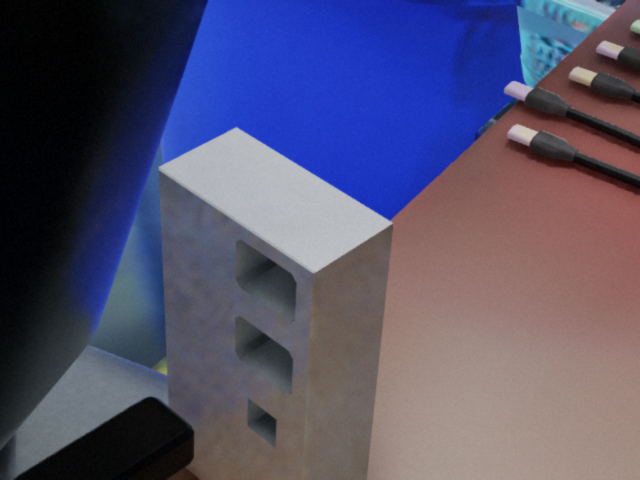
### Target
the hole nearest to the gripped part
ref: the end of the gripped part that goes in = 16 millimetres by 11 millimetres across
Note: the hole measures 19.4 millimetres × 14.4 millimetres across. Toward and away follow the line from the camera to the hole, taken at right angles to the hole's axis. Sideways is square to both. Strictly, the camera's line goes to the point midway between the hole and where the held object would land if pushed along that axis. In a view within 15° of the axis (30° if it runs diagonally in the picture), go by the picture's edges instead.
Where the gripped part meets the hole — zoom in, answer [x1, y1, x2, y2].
[10, 170, 320, 480]
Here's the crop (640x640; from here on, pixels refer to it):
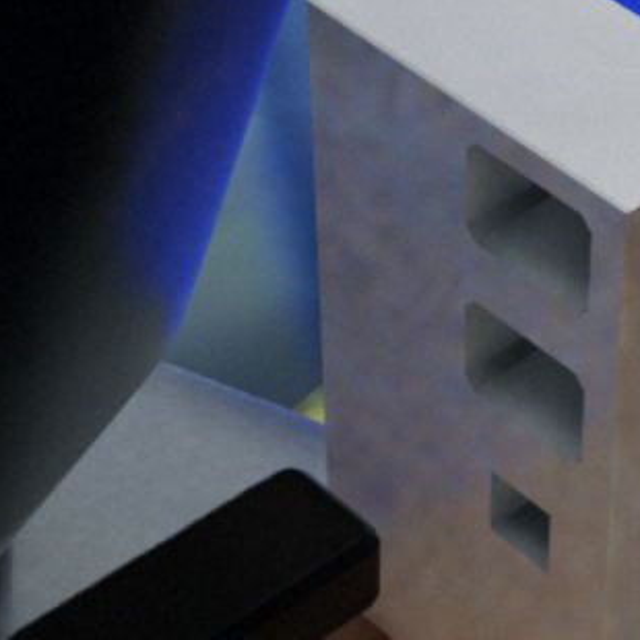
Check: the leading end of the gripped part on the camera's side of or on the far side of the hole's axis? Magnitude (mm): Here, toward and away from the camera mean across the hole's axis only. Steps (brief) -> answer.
Leading end at [341, 526], hole at [523, 382]
Gap along the axis ≈ 27.0 mm
Pushed straight in, it lands at [520, 406]
Its miss has a component of 15.2 px away from the camera
Scale that way ≈ 4.41 px/mm
Offset = 15.2 / 4.41 = 3.4 mm
=> Far side, 3.4 mm
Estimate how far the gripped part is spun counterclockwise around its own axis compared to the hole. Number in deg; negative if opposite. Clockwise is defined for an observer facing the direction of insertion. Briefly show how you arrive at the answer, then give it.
Across its leading end, its midline runs from [296, 488] to [387, 565]
Matched to the hole, that would run from [296, 489] to [387, 564]
So it's rolled about 1° clockwise
=> -1
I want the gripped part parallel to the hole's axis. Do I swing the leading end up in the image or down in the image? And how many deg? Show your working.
Leading end at [341, 526]
10 mm back along its center line: [269, 572]
If it were straight, that would be at [269, 574]
The difference has a component of 1.7 px up in the image
At about 9.39 px/mm, that's 1.7 / 9.39 = 0.2 mm
Its back end leans asin(0.2 / 10) = 1° that way, so its leading end points down in the image
=> Up, 1°
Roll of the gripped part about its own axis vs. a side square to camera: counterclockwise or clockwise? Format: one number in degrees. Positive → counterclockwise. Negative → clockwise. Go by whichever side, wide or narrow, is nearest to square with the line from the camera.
35
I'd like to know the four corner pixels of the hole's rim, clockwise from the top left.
[465, 294], [585, 380], [580, 471], [464, 384]
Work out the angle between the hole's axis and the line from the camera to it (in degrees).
60°
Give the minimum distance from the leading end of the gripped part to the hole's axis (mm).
4.0 mm
